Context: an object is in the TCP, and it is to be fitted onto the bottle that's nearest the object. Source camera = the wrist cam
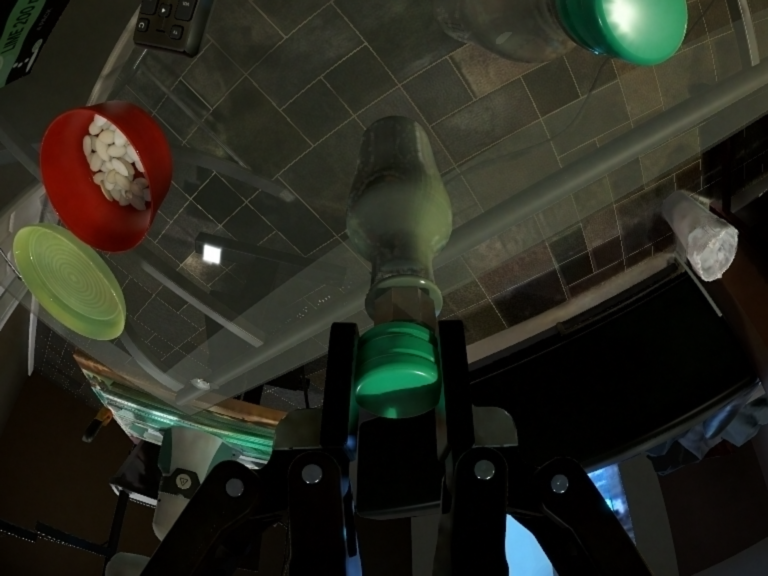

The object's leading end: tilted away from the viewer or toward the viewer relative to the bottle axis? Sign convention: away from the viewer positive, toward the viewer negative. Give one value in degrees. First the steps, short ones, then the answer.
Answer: If it were straight, the object would be seen about 54° from end-on
It's seen about 49° from end-on
Its rear end leans 54 - 49 = 5° toward the viewer, so its leading end points away from the viewer
=> +5
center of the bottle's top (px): (405, 340)
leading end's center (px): (397, 351)
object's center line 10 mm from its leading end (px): (398, 377)
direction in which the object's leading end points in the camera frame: [0.01, -0.62, 0.78]
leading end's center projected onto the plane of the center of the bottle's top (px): (397, 340)
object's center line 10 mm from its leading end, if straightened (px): (398, 379)
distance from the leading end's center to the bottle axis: 2.5 mm
